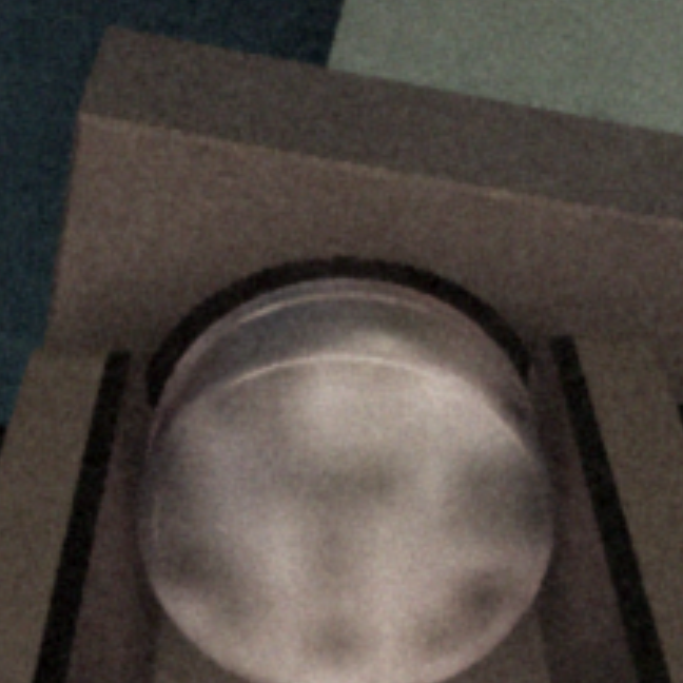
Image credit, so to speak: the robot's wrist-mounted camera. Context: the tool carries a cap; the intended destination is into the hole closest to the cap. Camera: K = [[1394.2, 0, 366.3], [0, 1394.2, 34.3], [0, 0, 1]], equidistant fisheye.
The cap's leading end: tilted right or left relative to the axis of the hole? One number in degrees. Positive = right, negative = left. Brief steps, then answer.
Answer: Leading end at (344, 461)
10 mm back along its center line: (346, 524)
If it were straight, that would be at (349, 554)
The difference has a component of 1.8 px left
At about 15.38 px/mm, that's 1.8 / 15.38 = 0.1 mm
Its back end leans asin(0.1 / 10) = 1° that way, so its leading end points right
Final answer: 1
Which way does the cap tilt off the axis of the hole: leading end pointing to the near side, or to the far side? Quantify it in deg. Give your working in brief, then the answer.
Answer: If it were straight, the cap would be seen about 39° from end-on
It's seen about 25° from end-on
Its back end leans 39 - 25 = 14° to the near side, so its leading end points to the far side
Final answer: 14 degrees to the far side
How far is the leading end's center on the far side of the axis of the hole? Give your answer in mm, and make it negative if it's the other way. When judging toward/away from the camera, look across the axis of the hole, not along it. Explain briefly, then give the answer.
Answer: Leading end at (344, 461), hole at (340, 433)
Gap along the axis ≈ 4.0 mm
Pushed straight in, it lands at (343, 427)
Its miss has a component of 5.6 px to the near side
Scale that way ≈ 10.63 px/mm
Offset = 5.6 / 10.63 = 0.5 mm
Final answer: -0.5
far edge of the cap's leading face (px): (352, 625)
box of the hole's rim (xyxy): [136, 258, 544, 579]
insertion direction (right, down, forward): [-0.05, -0.36, 0.93]
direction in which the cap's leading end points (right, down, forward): [-0.02, -0.12, 0.99]
